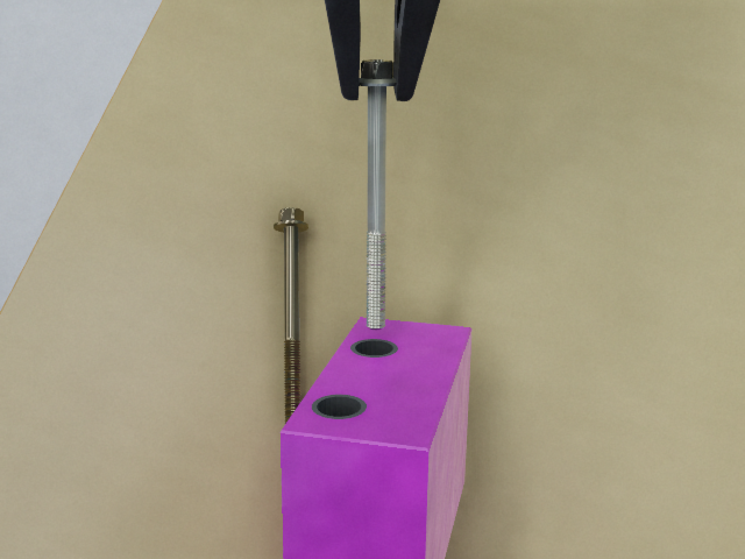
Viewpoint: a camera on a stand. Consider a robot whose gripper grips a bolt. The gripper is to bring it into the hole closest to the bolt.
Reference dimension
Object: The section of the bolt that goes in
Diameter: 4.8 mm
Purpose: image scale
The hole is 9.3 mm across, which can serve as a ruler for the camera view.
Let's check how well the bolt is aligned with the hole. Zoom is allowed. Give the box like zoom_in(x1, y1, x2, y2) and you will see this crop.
zoom_in(250, 220, 470, 440)
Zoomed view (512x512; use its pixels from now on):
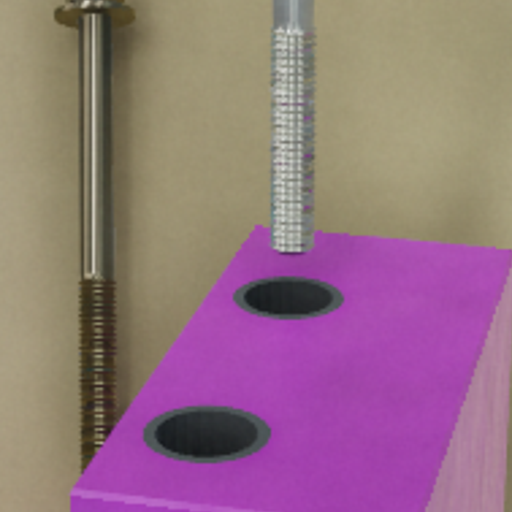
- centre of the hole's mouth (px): [288, 297]
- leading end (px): [292, 250]
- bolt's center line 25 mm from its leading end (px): [293, 20]
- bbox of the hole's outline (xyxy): [244, 280, 333, 315]
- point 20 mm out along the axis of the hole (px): [290, 115]
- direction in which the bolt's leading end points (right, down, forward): [0.00, 0.96, 0.30]
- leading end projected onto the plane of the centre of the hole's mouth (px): [291, 284]
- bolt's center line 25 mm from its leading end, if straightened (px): [294, 21]
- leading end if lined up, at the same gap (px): [288, 263]

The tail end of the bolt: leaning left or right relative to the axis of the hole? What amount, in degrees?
0 degrees

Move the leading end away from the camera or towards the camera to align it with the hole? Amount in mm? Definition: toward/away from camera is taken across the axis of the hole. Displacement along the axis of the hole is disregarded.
towards, 3.6 mm

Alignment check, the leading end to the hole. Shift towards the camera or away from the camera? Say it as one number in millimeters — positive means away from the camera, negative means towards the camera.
-3.6

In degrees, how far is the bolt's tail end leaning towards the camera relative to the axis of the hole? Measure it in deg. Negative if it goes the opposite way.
-1
